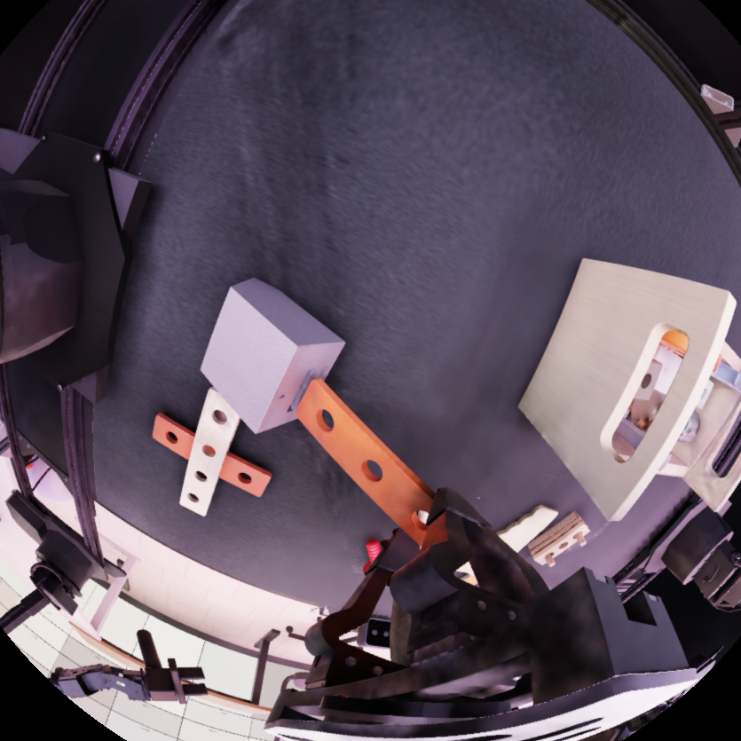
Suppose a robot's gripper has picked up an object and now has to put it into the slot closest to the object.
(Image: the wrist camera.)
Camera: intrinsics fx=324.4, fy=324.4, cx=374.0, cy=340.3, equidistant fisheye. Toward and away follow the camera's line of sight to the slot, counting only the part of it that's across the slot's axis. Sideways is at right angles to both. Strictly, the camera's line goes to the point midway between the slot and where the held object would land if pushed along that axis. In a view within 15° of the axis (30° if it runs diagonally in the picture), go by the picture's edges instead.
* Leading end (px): x=306, y=395
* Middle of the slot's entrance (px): x=300, y=390
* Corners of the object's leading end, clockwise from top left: x=312, y=378, x=319, y=375, x=300, y=411, x=294, y=413
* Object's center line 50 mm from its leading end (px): x=368, y=463
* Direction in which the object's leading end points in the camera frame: [-0.69, -0.63, 0.36]
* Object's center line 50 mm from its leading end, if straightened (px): x=375, y=455
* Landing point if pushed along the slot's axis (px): x=300, y=390
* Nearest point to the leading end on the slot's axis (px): x=305, y=395
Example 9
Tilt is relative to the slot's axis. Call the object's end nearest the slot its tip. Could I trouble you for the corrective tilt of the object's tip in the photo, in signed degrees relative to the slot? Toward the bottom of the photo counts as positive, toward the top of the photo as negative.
+6°
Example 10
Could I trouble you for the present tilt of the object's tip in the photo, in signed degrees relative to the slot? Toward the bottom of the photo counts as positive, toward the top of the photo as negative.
-6°
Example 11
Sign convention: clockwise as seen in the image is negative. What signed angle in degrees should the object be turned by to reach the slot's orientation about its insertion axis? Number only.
-10
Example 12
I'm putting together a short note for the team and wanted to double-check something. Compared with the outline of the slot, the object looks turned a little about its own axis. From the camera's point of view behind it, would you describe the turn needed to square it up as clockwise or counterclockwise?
Clockwise
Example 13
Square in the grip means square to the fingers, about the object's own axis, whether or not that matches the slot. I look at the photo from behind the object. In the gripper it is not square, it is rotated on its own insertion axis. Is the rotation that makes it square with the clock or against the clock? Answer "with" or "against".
with
